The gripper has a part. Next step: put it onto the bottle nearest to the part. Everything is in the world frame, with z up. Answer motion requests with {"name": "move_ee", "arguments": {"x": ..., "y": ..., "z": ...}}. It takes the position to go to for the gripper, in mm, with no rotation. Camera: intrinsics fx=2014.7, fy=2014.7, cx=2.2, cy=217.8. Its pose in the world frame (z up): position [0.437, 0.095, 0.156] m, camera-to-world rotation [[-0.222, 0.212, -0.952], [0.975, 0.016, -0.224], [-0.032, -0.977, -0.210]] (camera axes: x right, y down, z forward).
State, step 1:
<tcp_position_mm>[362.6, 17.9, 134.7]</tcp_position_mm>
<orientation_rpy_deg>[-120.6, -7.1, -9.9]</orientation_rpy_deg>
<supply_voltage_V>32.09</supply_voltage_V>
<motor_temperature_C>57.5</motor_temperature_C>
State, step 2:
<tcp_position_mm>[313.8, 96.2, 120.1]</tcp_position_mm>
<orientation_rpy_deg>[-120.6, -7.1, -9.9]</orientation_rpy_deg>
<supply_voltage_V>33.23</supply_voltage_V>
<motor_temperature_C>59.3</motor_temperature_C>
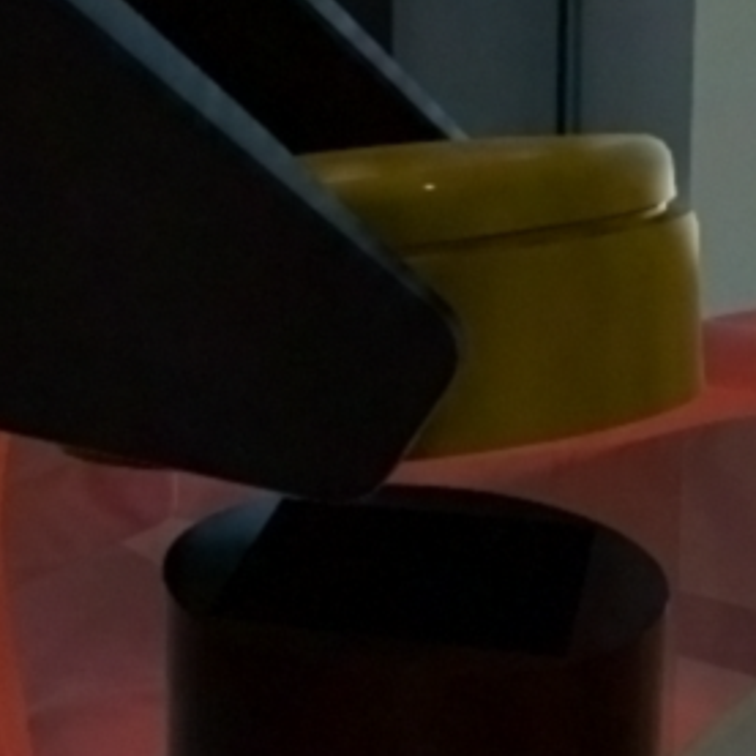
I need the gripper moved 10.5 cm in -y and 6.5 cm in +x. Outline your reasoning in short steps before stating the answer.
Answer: Now at [313.8, 96.2, 120.1]
Move by [65.0, -105.0, 0.0]
x: 313.8 + 65.0 = 378.8
y: 96.2 - 105.0 = -8.8
z: 120.1 + 0.0 = 120.1
=> {"name": "move_ee", "arguments": {"x": 378.8, "y": -8.8, "z": 120.1}}

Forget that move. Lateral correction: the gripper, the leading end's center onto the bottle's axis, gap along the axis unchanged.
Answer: {"name": "move_ee", "arguments": {"x": 313.8, "y": 98.7, "z": 120.1}}
